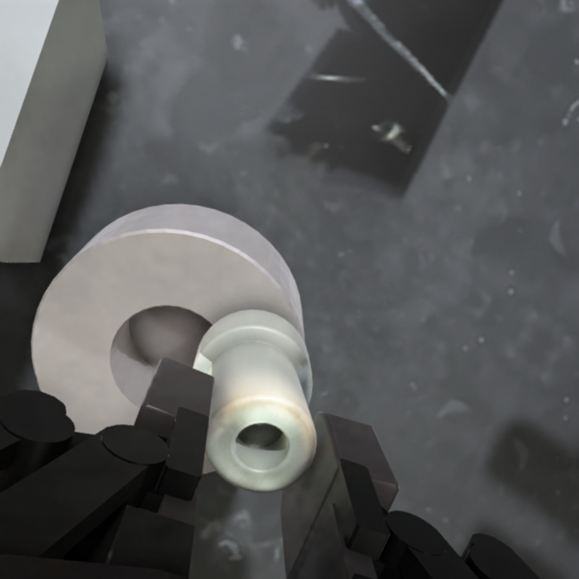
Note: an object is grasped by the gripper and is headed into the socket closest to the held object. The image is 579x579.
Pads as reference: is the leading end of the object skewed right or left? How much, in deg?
right, 1 deg

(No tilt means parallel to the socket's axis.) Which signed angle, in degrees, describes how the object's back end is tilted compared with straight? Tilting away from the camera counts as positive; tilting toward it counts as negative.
-6°

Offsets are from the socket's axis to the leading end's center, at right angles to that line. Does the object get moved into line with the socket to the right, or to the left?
left

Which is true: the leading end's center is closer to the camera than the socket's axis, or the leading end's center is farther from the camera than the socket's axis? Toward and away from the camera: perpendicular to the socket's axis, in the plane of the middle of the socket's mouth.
closer

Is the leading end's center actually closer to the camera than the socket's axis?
yes

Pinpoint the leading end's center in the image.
x=252, y=365

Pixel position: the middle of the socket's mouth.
x=169, y=362

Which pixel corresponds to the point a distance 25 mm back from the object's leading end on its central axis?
x=250, y=427

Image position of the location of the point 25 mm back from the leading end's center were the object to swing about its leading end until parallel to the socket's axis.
x=245, y=445
